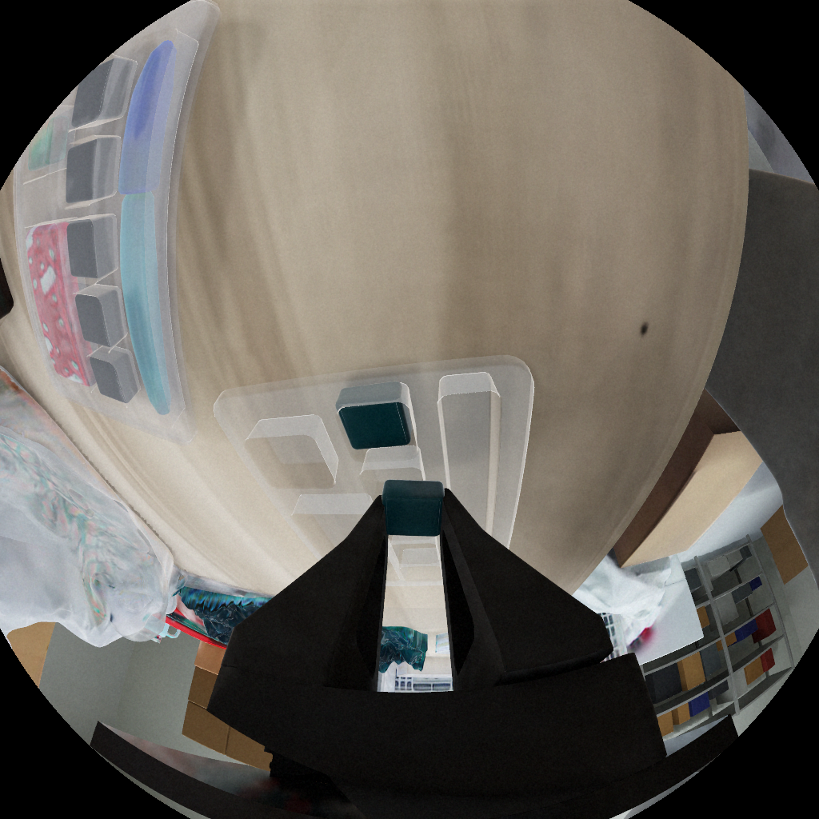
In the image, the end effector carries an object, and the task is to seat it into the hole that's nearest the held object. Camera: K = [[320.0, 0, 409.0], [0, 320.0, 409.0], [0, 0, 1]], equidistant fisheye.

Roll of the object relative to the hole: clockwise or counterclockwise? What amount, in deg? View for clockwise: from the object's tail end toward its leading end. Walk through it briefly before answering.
Across its leading end, its midline runs from (385, 498) to (441, 499)
Matched to the hole, that would run from (385, 501) to (441, 496)
So it's rolled about 9° clockwise
So: Clockwise, 9°
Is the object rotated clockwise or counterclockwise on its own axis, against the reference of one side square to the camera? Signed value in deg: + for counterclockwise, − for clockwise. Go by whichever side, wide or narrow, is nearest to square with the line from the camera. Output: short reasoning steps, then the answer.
Across its leading end, its midline runs from (385, 498) to (441, 499)
Square to the camera, that would run from (385, 497) to (441, 500)
So it's rolled about 0°
So: 0
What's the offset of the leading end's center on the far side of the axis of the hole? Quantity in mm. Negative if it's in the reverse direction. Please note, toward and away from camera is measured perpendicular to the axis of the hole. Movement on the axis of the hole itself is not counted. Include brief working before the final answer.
Leading end at (413, 499), hole at (394, 489)
Gap along the axis ≈ 3.5 mm
Pushed straight in, it lands at (413, 491)
Its miss has a component of 0.4 px farther from the camera
Scale that way ≈ 1.62 px/mm
Offset = 0.4 / 1.62 = 0.2 mm
So: 0.2
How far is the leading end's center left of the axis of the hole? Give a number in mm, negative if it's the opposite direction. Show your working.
Leading end at (413, 499), hole at (394, 489)
Gap along the axis ≈ 3.5 mm
Pushed straight in, it lands at (413, 491)
Its miss has a component of 18.9 px right
Scale that way ≈ 2.74 px/mm
Offset = 18.9 / 2.74 = 6.9 mm
So: -6.9
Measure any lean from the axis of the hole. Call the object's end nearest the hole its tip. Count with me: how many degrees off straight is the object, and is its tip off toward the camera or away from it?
11 degrees, away from the camera.
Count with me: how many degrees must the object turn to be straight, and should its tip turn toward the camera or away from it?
11 degrees, toward the camera.
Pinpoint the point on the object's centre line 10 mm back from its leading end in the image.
(412, 519)
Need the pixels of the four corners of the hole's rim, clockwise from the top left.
(357, 471), (421, 467), (428, 505), (372, 508)
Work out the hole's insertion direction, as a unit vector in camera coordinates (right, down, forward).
[0.04, -0.62, 0.78]
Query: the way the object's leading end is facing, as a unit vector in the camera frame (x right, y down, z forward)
[0.04, -0.46, 0.89]
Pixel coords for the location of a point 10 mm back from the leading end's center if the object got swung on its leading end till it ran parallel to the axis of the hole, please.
(412, 522)
